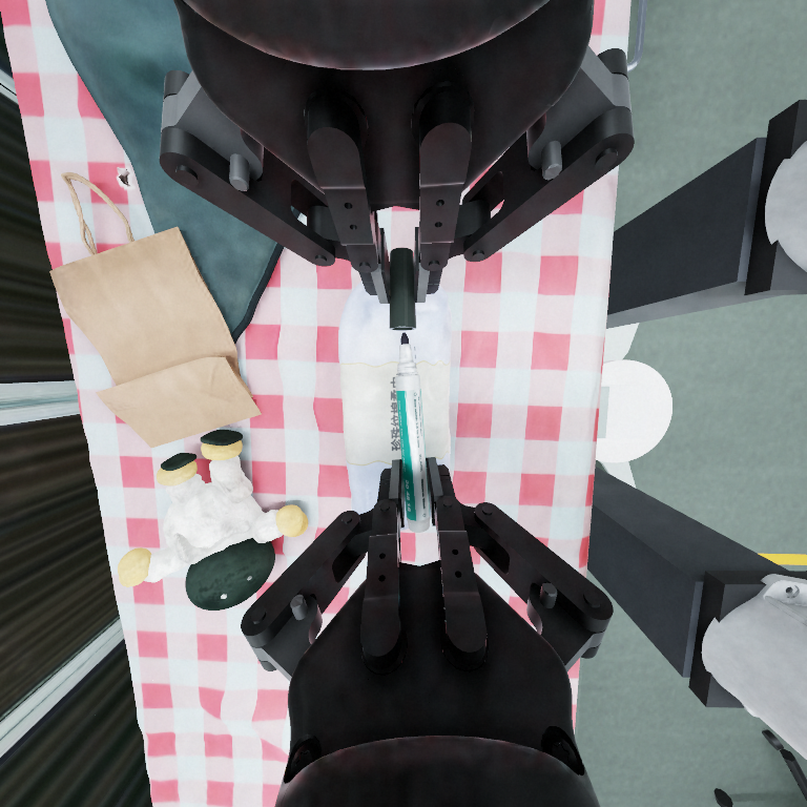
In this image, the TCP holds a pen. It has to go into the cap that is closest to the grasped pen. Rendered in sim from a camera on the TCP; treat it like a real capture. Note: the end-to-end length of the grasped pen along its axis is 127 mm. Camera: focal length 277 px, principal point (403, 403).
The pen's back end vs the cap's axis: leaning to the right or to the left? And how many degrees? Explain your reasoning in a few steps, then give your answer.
Leading end at (404, 332)
50 mm back along its center line: (410, 412)
If it were straight, that would be at (405, 412)
The difference has a component of 5.0 px to the right
At about 1.57 px/mm, that's 5.0 / 1.57 = 3.2 mm
Its back end leans asin(3.2 / 50) = 4° that way, so its leading end points to the left
So: right, 4°
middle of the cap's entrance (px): (402, 329)
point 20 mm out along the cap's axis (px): (403, 362)
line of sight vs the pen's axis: 81°
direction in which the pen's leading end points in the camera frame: [-0.08, -0.99, -0.10]
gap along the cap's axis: 1.5 mm
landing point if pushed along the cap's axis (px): (403, 329)
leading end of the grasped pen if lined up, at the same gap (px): (402, 331)
